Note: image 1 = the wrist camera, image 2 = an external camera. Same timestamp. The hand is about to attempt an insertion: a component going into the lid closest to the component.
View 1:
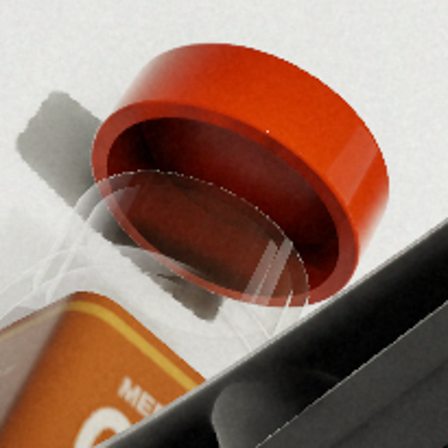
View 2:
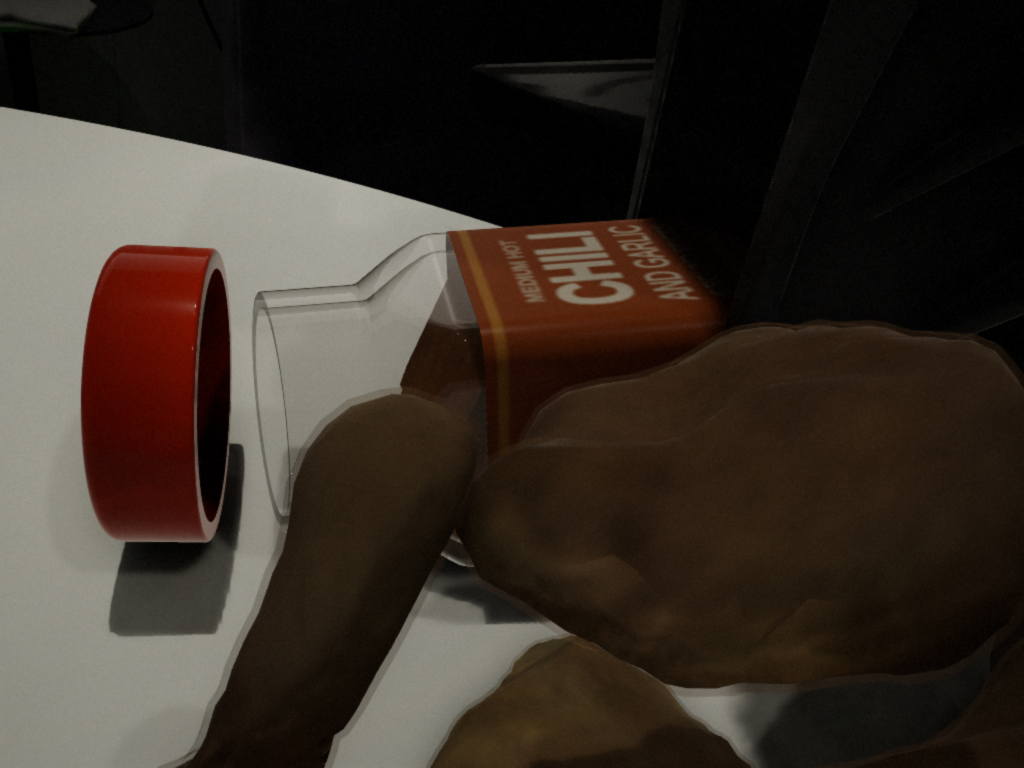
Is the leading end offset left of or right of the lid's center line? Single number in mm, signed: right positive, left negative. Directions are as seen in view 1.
-0.2
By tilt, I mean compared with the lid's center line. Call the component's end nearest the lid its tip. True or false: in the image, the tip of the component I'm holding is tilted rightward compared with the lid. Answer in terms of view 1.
False
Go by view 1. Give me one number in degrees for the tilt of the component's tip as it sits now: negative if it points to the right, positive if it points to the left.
+4°
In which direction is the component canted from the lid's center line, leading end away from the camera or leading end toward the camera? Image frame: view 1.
Away
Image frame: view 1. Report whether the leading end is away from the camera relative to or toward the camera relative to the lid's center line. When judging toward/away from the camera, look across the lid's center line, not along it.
Away
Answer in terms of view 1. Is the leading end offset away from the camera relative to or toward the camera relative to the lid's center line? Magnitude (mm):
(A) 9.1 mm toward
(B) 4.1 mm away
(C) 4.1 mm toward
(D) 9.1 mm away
B
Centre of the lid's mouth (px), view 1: (220, 211)
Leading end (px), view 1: (187, 263)
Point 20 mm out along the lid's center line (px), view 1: (161, 310)
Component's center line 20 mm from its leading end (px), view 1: (139, 362)
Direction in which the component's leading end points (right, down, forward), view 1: [0.38, -0.79, 0.49]
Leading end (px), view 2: (271, 411)
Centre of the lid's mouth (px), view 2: (214, 394)
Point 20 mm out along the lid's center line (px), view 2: (347, 398)
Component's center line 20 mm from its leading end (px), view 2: (398, 399)
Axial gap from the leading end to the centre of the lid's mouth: 8.3 mm
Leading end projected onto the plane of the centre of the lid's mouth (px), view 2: (216, 410)
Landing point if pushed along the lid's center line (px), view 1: (211, 223)
